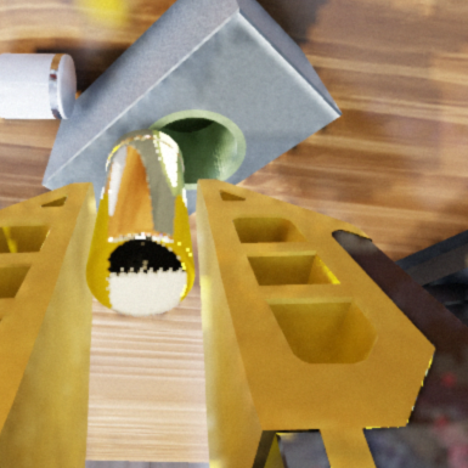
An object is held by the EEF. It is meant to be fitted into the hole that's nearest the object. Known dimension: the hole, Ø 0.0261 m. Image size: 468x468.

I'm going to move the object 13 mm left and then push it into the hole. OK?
No. That move goes the wrong way. Swing the object's rear end 12.9° to the far side, pivoting on its leading end. Shift the object 13 mm right. Then push it straight in.
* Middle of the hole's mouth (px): (192, 152)
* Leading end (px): (145, 162)
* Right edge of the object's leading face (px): (183, 161)
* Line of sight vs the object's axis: 31.3°
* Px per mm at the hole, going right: 3.4
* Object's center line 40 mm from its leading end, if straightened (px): (141, 304)
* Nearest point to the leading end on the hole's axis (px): (193, 163)
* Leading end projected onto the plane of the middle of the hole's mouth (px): (145, 152)
